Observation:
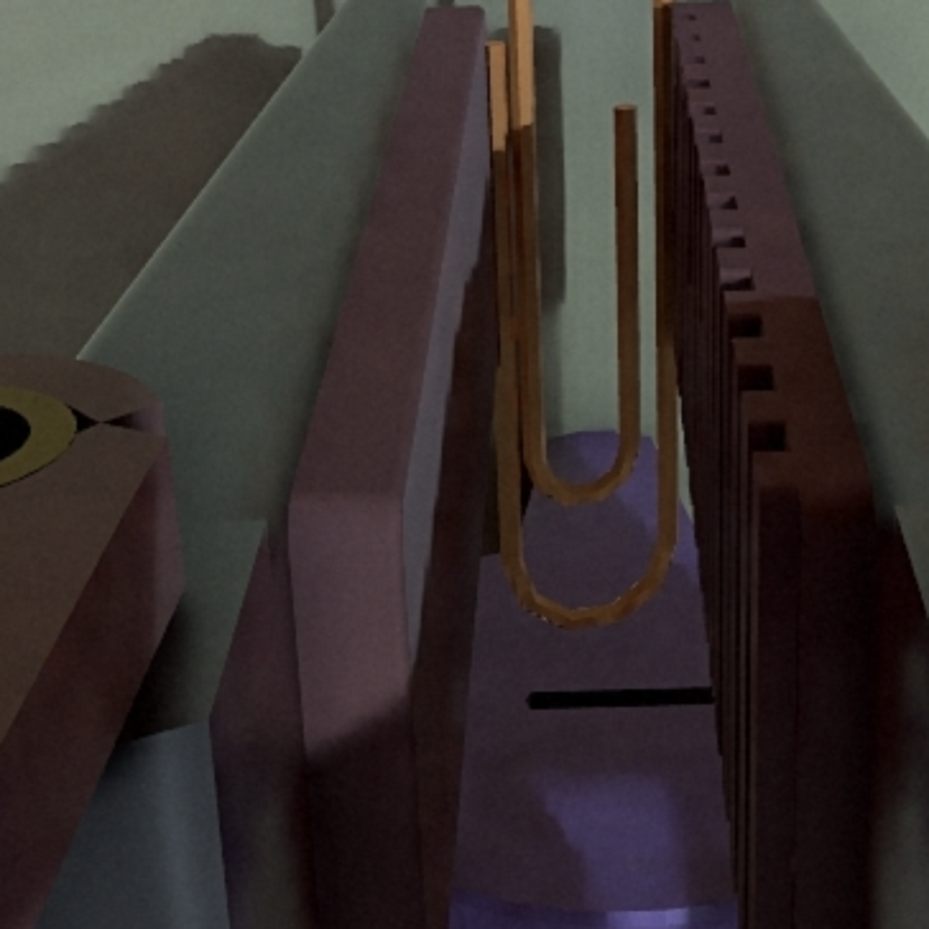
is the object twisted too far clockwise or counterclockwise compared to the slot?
counterclockwise

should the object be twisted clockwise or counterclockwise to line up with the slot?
clockwise

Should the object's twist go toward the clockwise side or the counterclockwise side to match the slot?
clockwise

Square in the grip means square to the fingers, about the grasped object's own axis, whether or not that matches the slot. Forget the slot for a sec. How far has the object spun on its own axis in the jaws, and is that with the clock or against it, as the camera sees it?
15 degrees against the clock

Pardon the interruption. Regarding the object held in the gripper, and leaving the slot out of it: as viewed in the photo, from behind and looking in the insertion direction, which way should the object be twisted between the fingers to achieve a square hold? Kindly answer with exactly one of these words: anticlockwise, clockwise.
clockwise

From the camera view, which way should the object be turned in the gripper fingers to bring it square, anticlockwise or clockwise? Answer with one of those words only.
clockwise

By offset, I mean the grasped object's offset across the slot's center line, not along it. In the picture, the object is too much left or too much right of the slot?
Too much left
